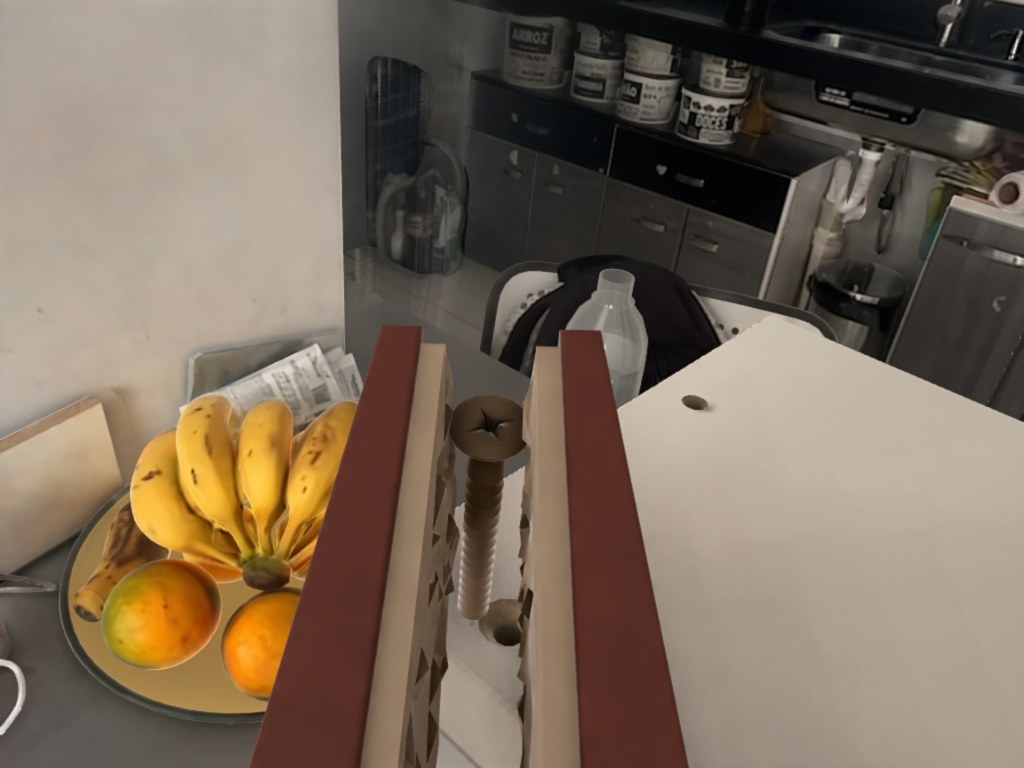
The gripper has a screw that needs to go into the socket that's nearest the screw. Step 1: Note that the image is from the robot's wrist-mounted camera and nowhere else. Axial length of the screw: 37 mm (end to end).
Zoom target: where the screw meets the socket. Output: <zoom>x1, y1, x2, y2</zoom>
<zoom>280, 420, 620, 760</zoom>
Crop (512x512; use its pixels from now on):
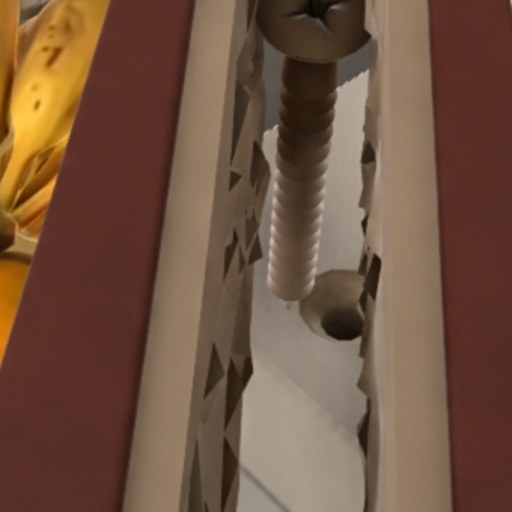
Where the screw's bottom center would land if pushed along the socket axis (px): (287, 316)
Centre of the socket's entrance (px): (345, 305)
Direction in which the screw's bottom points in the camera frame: [-0.08, 0.69, 0.72]
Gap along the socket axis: 0.7 mm
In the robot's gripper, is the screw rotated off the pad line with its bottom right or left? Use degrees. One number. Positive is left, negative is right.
4
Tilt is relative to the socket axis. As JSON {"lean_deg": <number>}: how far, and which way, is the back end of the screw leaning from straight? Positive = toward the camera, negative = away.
{"lean_deg": 13}
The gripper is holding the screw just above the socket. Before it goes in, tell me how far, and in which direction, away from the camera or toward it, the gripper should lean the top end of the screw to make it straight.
13 degrees, away from the camera
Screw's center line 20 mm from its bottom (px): (301, 168)
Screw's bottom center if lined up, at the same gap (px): (346, 299)
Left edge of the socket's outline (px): (305, 300)
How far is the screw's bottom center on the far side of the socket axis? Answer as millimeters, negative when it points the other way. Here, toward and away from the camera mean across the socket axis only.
-1.8
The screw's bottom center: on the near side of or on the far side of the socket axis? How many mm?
Near side, 1.8 mm
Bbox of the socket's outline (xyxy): [306, 274, 385, 338]
